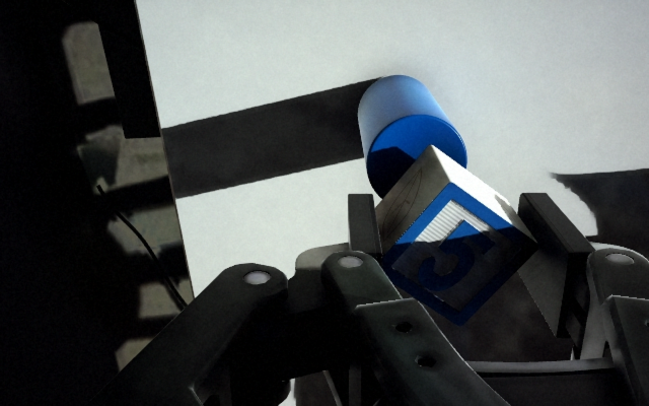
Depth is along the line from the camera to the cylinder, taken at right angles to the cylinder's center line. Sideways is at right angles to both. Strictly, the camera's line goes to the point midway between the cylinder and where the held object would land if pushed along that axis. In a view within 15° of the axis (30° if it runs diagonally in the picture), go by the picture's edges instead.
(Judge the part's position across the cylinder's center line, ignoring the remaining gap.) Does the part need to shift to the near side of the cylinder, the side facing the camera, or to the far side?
near
